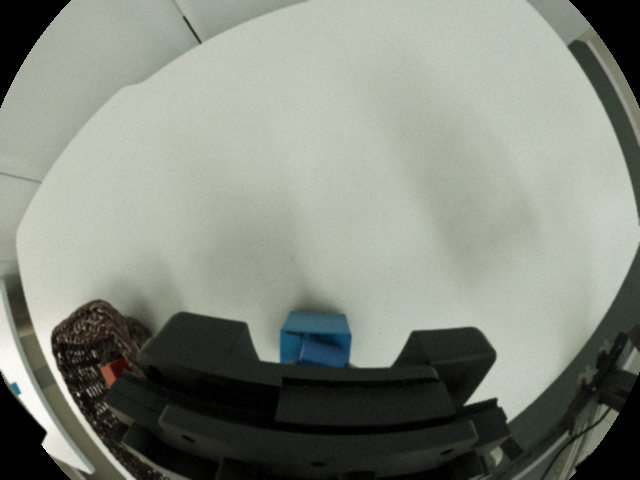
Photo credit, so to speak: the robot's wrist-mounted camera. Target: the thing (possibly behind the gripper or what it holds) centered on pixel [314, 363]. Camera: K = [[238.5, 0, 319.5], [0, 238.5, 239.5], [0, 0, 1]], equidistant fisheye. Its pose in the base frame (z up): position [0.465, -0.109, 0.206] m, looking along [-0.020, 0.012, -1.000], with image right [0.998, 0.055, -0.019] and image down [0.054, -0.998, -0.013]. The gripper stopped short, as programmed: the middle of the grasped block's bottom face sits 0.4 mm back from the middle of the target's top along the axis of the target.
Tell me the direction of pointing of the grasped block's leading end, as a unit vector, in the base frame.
[0.00, 0.01, -1.00]

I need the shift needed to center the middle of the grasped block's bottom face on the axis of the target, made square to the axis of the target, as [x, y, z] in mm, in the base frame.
[-4.2, -2.4, 0.0]

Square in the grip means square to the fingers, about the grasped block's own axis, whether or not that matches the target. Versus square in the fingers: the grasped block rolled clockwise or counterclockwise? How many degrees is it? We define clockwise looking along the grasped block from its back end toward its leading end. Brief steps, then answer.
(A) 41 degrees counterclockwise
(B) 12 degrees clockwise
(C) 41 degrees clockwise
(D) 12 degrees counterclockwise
Across its leading end, its midline runs from x=300, y=356 to x=339, y=365
Square in the fingers, that would run from x=299, y=360 to x=340, y=362
So it's rolled about 12° clockwise
Answer: B

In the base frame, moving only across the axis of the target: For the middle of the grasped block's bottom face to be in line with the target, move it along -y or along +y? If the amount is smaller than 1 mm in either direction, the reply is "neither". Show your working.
Move right ≈ -4.2 mm, along [1.00, 0.00, 0.00]
Move farther from the camera ≈ 2.4 mm, along [0.00, -1.00, 0.00]
y: -4.2 × 0.0 + 2.4 × -1.0 = -2.4 mm
Answer: -y

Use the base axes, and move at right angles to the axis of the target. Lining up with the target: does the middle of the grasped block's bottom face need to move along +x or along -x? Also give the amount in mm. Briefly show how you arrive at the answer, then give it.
Move right ≈ -4.2 mm, along [1.00, 0.00, 0.00]
Move farther from the camera ≈ 2.4 mm, along [0.00, -1.00, 0.00]
x: -4.2 × 1.0 + 2.4 × 0.0 = -4.2 mm
Answer: 4.2 mm -x

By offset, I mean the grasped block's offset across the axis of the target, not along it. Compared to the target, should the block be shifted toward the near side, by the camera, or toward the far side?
Toward the far side, 2.4 mm.

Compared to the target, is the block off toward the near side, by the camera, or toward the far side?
Toward the near side, 2.4 mm.

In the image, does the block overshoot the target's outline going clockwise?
Yes.

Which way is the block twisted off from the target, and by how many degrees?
Clockwise, 12°
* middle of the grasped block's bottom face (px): x=320, y=361
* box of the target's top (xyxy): [279, 329, 352, 392]
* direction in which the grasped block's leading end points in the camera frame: [0.02, 0.00, 1.00]
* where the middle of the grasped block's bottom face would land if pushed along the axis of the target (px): x=320, y=361
